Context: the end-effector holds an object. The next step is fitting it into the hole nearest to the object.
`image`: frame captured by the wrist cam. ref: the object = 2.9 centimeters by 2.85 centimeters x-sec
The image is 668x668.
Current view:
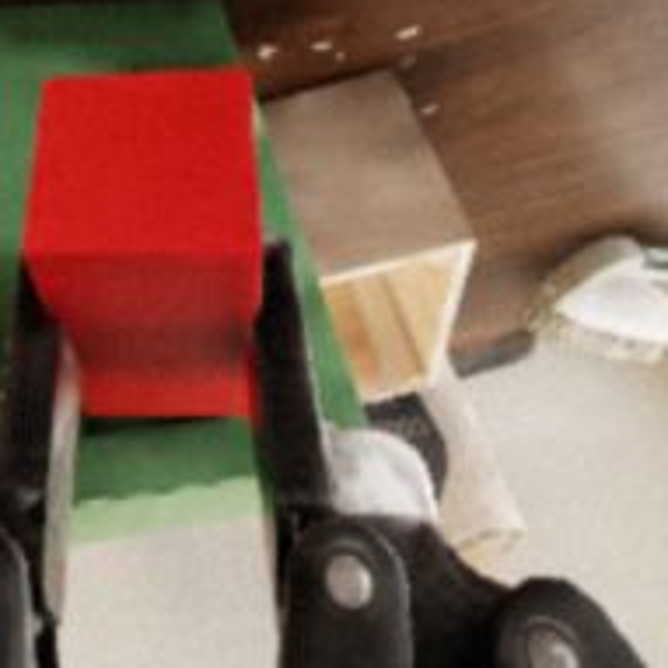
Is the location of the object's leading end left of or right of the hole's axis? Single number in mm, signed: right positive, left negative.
2.0
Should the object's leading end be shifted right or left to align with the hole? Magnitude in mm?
left, 2.0 mm
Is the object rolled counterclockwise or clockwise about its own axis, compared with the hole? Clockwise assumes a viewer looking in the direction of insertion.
clockwise
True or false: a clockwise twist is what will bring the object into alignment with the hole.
False
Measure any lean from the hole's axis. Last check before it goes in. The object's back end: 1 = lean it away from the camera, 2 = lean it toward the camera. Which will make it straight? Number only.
1
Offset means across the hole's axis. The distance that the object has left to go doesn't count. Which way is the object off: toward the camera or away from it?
Toward the camera, 3.9 mm.
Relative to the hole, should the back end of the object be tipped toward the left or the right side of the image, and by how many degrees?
Toward the right side, 10 degrees
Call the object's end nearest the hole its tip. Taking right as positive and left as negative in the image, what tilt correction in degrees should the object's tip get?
-10°
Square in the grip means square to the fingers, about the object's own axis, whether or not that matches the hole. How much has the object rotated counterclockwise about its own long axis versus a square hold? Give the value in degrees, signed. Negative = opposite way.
-1
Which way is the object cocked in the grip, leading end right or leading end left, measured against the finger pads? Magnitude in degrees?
0°
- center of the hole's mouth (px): (158, 336)
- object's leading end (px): (168, 337)
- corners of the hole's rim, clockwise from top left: (60, 267), (221, 250), (266, 411), (83, 437)
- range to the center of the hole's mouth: 17.0 cm
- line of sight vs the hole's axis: 25°
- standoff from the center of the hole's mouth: 9.4 mm
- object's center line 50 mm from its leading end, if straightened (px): (216, 188)
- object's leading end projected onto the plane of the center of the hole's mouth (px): (162, 357)
